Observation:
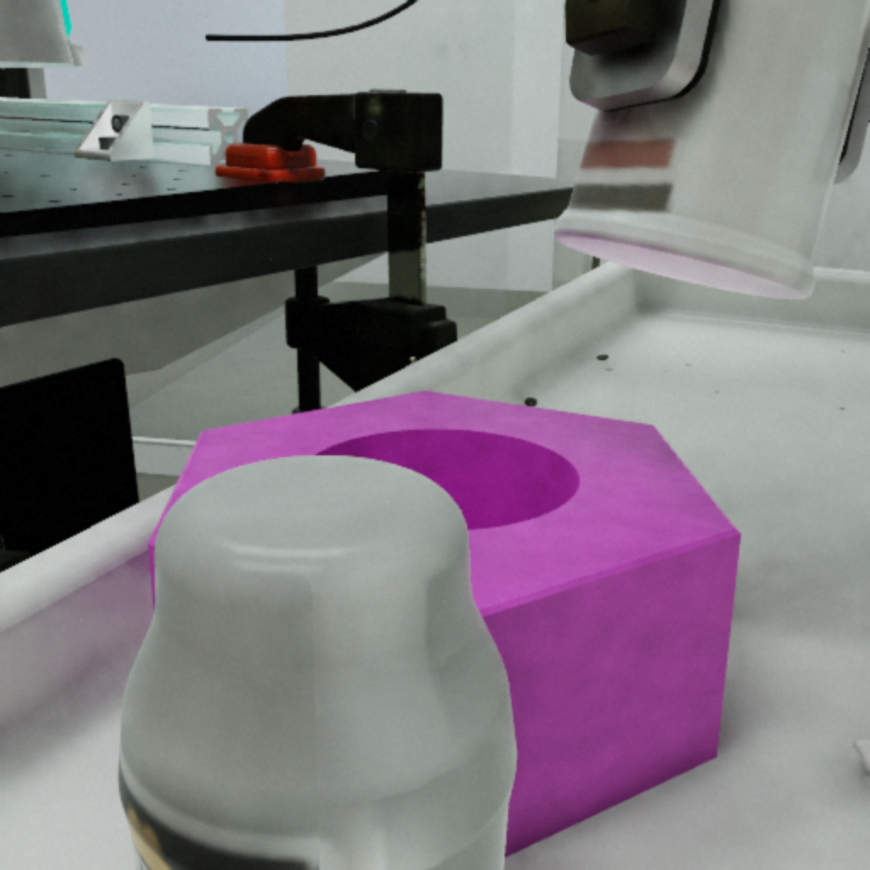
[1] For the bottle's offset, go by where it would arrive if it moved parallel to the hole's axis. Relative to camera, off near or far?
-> Far
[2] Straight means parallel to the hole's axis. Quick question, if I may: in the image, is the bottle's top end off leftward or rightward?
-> It is off 12.3° rightward.
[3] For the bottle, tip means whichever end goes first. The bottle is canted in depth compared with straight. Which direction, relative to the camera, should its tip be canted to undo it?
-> Away from the camera
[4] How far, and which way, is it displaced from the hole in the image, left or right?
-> 39.2 mm right
